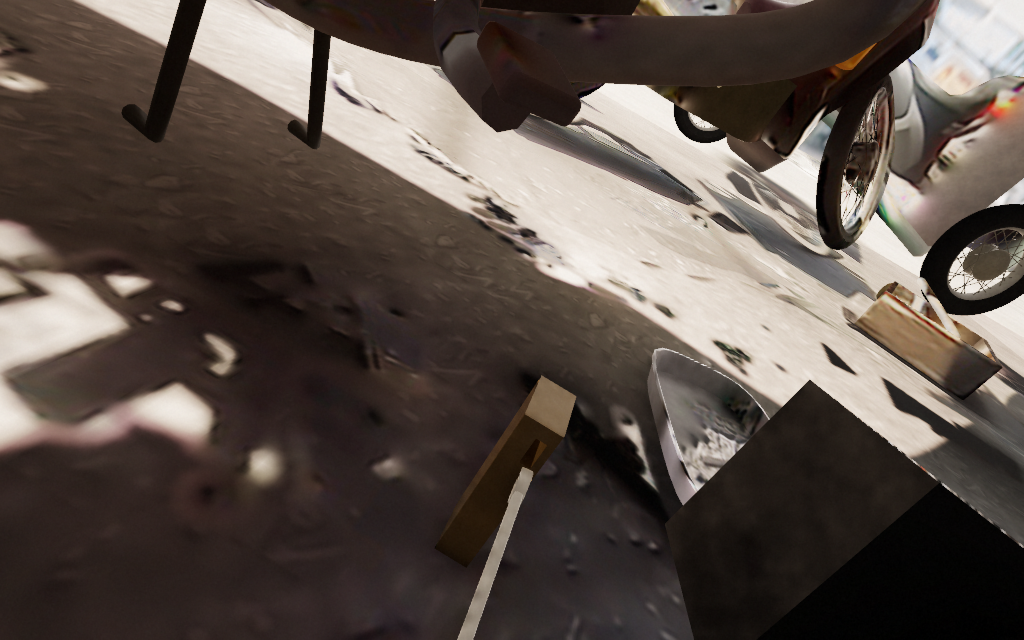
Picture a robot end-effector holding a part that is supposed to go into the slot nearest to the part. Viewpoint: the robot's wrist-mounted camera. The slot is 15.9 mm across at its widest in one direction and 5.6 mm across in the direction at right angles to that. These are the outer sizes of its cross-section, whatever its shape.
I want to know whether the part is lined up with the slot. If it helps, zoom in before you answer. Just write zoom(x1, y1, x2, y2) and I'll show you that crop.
zoom(390, 420, 610, 640)
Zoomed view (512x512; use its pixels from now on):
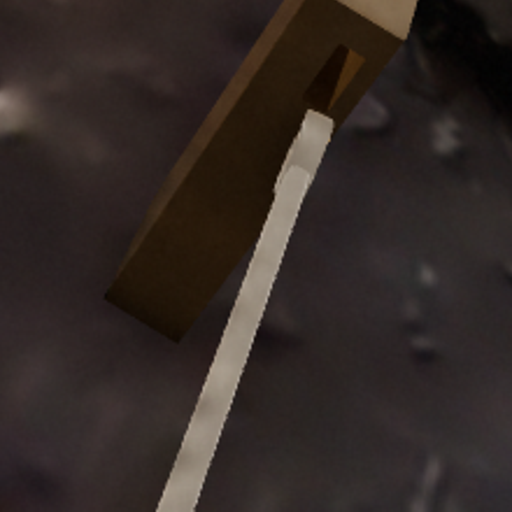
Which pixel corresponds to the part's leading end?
(314, 128)
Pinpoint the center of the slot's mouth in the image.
(332, 79)
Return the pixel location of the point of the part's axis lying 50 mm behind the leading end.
(232, 351)
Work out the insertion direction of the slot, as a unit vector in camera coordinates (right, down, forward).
[0.26, -0.40, 0.88]
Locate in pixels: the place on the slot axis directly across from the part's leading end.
(323, 103)
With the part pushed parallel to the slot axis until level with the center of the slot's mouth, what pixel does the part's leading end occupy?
(323, 103)
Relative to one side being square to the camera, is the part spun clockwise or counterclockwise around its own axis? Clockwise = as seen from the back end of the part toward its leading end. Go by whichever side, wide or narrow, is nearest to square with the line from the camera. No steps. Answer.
Clockwise
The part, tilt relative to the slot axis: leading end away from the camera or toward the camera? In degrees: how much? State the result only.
0°
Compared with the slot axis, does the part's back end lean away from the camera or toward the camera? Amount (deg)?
0°
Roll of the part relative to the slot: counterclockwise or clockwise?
Counterclockwise
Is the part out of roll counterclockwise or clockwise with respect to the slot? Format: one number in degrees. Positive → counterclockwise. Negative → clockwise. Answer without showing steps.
8
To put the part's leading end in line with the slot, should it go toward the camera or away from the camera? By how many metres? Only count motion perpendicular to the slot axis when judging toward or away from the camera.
Toward, 0.0063 m
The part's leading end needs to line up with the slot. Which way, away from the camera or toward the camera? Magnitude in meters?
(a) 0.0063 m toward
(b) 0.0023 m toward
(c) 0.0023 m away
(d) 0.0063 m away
a
